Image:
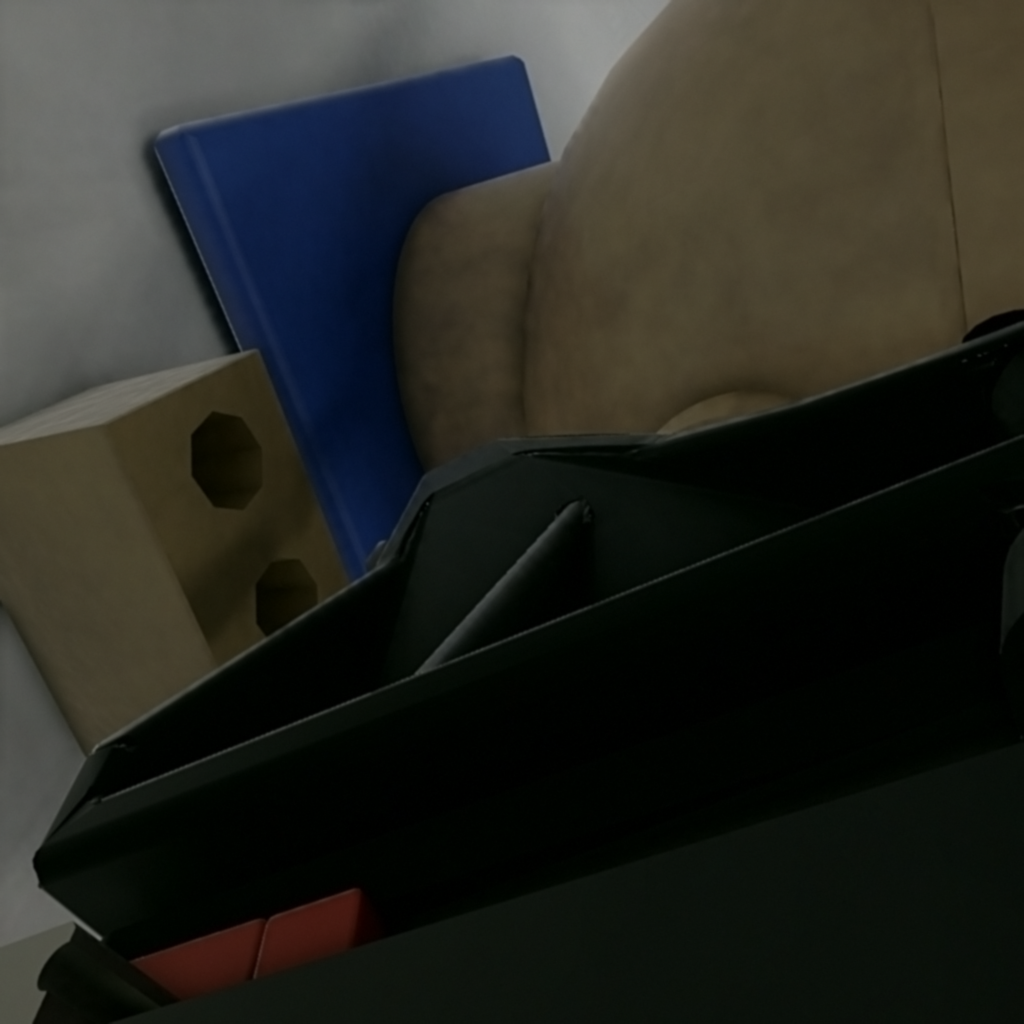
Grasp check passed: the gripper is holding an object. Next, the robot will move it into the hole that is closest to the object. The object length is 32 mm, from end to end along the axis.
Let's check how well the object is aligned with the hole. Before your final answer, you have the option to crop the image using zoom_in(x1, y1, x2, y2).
zoom_in(200, 460, 450, 710)
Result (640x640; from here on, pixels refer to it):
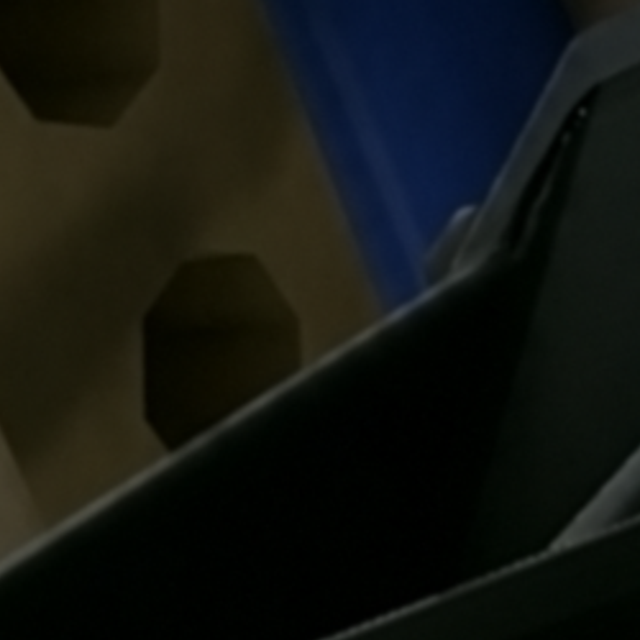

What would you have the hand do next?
Swing the object's rear end 10° toward the bottom of the picture and 2° further from the camera, pivoting on its leading end. Move the object 4 mm toward the bottom of the picture and 4 mm nearer to the camera. Then slide it straight in.
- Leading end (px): (434, 275)
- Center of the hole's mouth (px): (225, 367)
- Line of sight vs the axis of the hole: 48°
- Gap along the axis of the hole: 12 mm
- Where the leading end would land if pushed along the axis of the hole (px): (269, 289)
